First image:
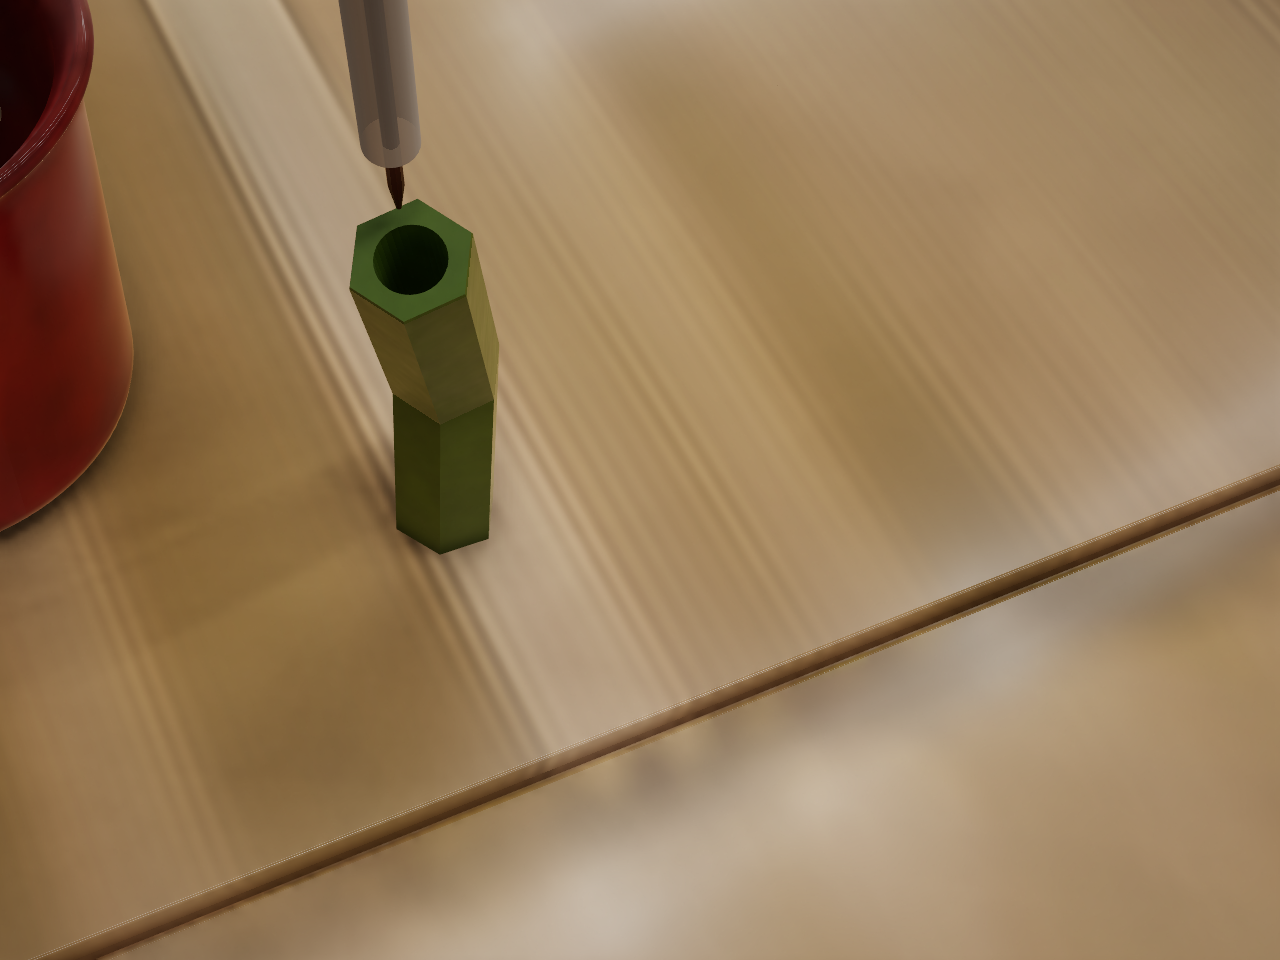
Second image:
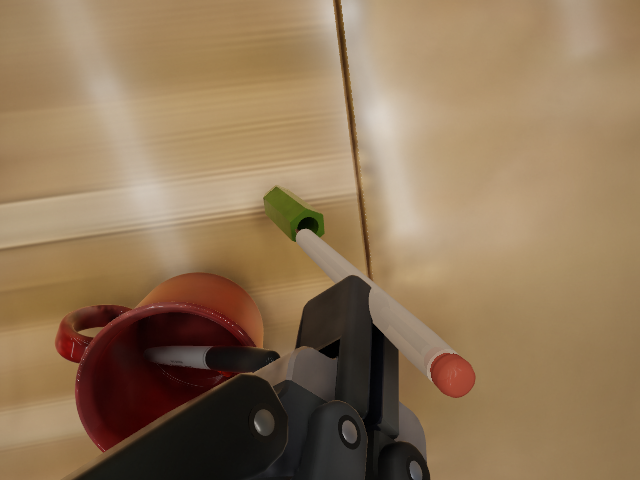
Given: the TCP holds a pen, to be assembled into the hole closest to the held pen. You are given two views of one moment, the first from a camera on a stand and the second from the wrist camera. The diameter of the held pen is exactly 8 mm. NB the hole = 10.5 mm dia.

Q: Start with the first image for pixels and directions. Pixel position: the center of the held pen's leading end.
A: (398, 207)
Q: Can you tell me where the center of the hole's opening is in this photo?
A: (410, 259)
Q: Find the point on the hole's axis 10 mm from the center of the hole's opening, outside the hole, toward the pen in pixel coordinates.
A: (401, 230)
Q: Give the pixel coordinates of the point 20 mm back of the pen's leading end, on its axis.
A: (388, 124)
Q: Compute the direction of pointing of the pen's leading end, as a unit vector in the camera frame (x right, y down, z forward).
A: [-0.05, 0.40, 0.91]
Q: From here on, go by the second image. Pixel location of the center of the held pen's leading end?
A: (295, 229)
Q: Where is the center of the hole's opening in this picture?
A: (307, 227)
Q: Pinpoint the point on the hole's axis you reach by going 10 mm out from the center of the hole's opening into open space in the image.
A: (316, 234)
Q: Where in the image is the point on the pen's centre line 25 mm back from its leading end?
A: (311, 243)
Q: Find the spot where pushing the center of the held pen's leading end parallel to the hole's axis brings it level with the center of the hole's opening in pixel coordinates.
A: (293, 227)
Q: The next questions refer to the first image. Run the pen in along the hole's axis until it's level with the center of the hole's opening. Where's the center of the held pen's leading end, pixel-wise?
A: (401, 214)
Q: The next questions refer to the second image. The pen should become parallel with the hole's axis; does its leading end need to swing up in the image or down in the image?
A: Up
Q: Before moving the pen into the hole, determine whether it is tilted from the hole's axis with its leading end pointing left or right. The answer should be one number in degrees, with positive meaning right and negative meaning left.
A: 5
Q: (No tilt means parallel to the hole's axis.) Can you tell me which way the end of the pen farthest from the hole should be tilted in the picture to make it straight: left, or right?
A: Right
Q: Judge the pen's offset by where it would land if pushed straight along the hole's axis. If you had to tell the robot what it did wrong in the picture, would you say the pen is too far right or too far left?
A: I'd say it's too far left.
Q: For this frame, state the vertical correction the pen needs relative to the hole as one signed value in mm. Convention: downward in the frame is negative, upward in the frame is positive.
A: -1 mm
